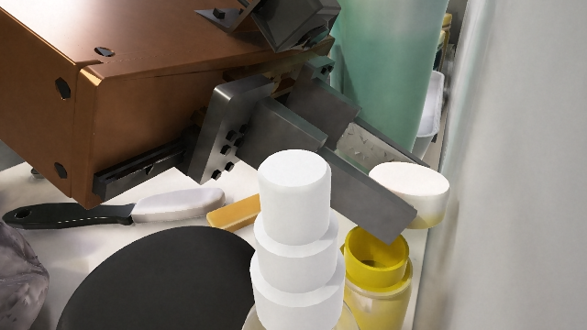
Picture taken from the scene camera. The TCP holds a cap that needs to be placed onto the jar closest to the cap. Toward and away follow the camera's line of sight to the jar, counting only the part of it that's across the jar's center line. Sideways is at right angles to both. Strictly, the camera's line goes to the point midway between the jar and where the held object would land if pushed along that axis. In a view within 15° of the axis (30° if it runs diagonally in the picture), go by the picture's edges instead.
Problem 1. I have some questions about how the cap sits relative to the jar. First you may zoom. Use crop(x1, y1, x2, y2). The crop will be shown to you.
crop(300, 140, 470, 310)
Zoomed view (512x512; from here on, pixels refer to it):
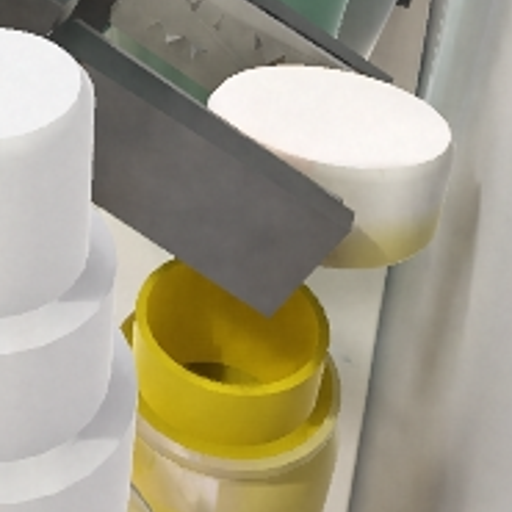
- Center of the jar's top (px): [231, 317]
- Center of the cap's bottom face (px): [311, 203]
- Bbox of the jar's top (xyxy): [135, 250, 330, 394]
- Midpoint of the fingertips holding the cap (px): [331, 181]
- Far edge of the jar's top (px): [244, 253]
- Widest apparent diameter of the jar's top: 198 px
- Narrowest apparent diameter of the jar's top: 139 px
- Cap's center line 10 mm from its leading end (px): [324, 138]
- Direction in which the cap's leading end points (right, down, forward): [-0.04, 0.91, 0.42]
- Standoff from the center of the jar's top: 13.2 mm
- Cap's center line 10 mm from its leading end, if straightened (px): [322, 145]
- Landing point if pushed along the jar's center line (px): [297, 273]
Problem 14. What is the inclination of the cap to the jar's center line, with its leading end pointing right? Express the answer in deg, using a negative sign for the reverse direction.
-1
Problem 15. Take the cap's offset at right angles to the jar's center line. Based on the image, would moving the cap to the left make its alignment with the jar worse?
No
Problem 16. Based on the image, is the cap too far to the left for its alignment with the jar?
No
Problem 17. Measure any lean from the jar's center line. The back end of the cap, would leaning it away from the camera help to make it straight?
No
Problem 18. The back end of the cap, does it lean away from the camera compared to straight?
Yes
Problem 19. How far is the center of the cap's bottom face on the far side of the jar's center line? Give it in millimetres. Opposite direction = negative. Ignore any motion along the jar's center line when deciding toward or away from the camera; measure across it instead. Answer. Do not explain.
+11.2
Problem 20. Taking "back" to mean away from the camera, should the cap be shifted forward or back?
forward
